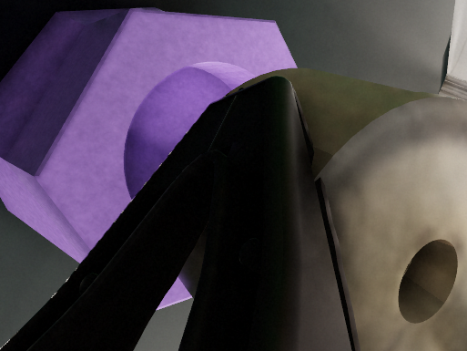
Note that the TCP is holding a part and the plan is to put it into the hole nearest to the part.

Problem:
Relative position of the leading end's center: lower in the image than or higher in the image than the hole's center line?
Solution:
Lower
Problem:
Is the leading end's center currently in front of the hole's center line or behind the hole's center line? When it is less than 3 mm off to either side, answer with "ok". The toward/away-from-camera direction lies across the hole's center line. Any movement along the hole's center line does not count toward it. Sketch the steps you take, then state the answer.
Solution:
Leading end at (289, 193), hole at (216, 152)
Gap along the axis ≈ 44.6 mm
Pushed straight in, it lands at (186, 168)
Its miss has a component of 25.2 px toward the viewer
Scale that way ≈ 3.29 px/mm
Offset = 25.2 / 3.29 = 7.7 mm
So: In front
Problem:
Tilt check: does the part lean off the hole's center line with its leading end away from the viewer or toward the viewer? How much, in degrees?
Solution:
2° away
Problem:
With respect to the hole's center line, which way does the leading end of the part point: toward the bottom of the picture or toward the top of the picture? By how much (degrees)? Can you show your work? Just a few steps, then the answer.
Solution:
Leading end at (289, 193)
30 mm back along its center line: (397, 260)
If it were straight, that would be at (411, 222)
The difference has a component of 40.4 px toward the bottom of the picture
At about 6.93 px/mm, that's 40.4 / 6.93 = 5.8 mm
Its rear end leans asin(5.8 / 30) = 11° that way, so its leading end points toward the top of the picture
So: 11° up
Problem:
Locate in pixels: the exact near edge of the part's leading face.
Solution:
(171, 170)
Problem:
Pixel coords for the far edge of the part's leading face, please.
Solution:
(374, 209)
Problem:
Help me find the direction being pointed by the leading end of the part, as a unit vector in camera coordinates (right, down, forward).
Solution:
[-0.59, -0.17, 0.79]
